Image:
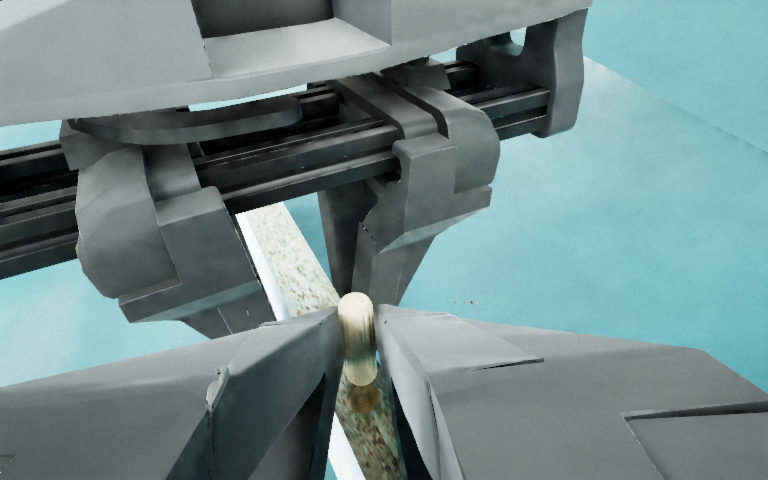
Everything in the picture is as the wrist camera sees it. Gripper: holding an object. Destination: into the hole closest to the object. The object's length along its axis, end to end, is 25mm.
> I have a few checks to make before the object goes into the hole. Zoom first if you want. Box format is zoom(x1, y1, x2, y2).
zoom(300, 270, 480, 450)
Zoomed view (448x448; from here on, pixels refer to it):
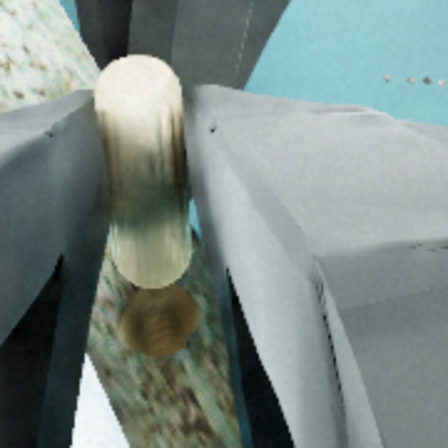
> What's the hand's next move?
Tilt the object's top 6° toward the camera, pivoting on its leading end. Shift the object 5.1 mm toward the camera. Then guide it straight in.
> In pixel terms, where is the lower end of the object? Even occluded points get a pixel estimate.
[153, 266]
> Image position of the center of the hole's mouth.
[159, 318]
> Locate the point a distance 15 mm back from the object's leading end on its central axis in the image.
[143, 154]
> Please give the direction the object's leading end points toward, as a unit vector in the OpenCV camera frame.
[0.04, 0.85, 0.52]
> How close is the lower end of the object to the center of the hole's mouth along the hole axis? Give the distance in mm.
1.3 mm
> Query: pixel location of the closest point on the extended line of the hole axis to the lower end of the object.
[159, 310]
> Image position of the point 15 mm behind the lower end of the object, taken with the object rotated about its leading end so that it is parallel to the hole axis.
[144, 167]
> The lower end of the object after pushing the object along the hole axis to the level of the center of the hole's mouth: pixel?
[154, 274]
